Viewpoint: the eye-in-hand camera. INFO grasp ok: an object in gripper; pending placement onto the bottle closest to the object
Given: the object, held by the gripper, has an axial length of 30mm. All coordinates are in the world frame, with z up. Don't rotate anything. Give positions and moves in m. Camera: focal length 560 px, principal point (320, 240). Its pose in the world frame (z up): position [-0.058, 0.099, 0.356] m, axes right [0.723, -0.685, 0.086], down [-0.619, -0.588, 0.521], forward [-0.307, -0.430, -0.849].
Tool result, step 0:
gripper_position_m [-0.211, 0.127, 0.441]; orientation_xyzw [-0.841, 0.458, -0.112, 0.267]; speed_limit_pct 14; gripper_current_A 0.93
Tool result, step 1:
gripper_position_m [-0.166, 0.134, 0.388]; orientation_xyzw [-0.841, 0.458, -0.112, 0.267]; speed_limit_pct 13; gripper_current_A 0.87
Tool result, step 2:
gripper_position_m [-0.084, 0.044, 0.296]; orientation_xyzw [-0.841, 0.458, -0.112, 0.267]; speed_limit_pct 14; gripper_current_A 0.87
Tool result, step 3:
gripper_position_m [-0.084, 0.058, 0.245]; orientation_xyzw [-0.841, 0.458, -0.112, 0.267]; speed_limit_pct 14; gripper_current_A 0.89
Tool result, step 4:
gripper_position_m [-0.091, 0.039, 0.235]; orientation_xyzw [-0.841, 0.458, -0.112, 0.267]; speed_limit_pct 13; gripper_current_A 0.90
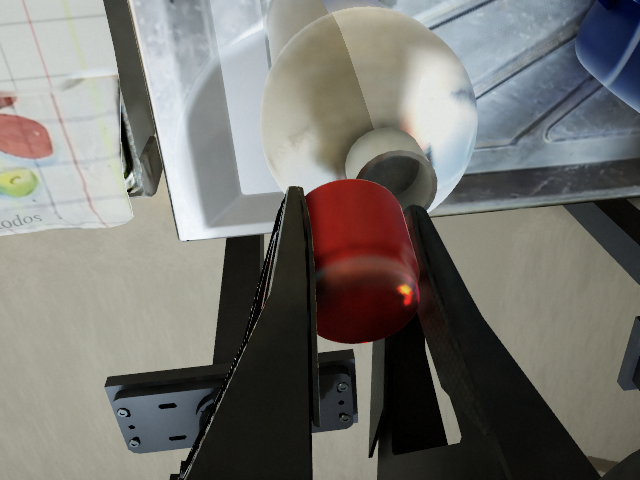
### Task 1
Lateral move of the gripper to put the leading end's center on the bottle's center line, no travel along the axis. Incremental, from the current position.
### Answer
[0.013, -0.007, 0.000]
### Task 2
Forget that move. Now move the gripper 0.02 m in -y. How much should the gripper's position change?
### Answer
[0.000, -0.020, 0.000]
